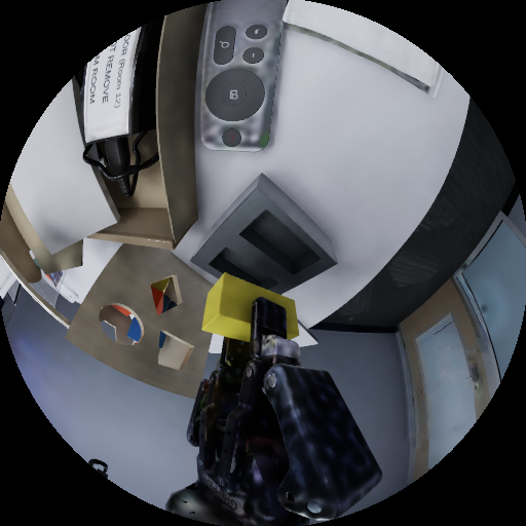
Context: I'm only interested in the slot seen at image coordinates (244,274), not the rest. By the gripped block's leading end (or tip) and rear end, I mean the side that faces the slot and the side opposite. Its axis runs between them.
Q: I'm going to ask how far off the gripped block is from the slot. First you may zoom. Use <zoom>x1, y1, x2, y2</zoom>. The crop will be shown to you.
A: <zoom>160, 180, 360, 380</zoom>
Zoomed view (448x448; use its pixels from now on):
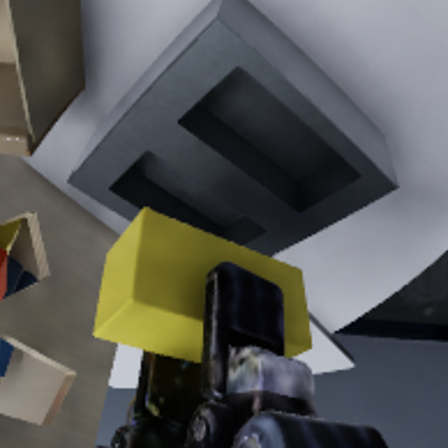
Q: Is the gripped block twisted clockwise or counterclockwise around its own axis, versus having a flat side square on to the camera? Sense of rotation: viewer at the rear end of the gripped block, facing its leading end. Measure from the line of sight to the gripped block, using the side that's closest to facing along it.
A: Clockwise
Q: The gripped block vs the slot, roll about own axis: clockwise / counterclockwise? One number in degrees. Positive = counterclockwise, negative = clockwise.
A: 7
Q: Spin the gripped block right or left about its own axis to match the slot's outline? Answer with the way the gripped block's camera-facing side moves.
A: Right
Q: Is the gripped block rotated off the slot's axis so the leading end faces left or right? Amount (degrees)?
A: 7 degrees left
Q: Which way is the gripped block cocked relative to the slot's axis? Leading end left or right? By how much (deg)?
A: 7 degrees left
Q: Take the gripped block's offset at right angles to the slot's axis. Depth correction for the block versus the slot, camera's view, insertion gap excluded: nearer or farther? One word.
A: farther
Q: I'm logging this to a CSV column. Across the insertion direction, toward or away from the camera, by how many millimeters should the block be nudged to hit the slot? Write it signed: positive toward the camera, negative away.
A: -14
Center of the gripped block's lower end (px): (206, 262)
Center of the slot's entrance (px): (188, 210)
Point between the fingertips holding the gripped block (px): (212, 300)
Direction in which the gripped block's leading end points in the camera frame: [-0.02, -0.72, 0.69]
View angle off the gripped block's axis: 57 degrees
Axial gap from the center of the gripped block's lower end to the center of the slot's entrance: 31 mm
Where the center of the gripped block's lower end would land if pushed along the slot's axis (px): (218, 192)
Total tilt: 7 degrees
